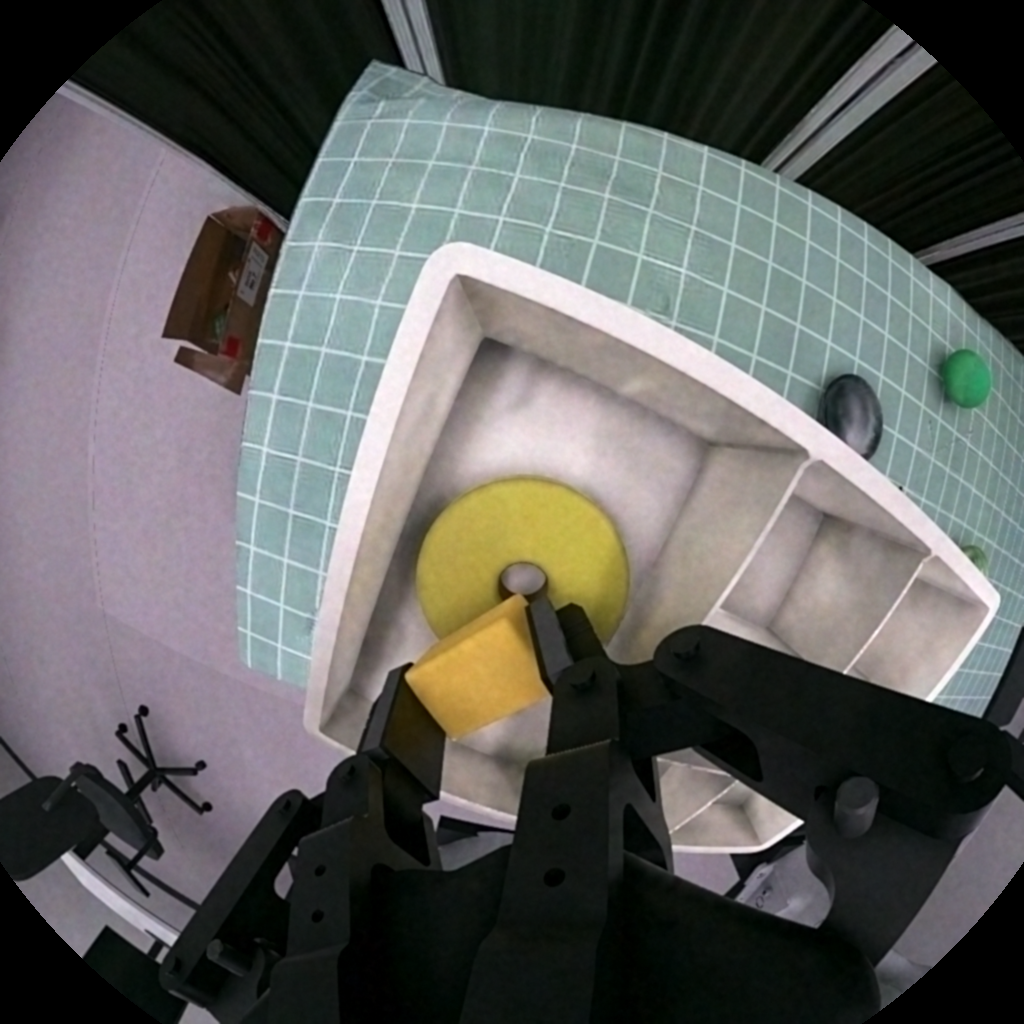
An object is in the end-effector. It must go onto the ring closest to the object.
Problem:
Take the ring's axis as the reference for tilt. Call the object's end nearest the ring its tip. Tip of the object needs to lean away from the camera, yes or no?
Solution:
No
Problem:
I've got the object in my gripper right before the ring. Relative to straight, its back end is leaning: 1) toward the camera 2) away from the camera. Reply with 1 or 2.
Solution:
1
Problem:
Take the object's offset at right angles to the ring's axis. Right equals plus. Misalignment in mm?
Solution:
-6 mm
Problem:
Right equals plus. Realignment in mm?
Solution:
6 mm
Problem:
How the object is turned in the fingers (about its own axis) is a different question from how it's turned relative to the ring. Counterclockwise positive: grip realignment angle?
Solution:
-7°
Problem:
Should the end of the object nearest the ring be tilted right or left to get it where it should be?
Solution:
left
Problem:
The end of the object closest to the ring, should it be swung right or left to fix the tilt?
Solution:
It should be swung left.
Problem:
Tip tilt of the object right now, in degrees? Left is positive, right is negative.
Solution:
-9°
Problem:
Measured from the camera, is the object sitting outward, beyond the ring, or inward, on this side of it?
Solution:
Outward
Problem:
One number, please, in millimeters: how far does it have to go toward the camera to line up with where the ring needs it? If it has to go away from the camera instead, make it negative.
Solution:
+20 mm
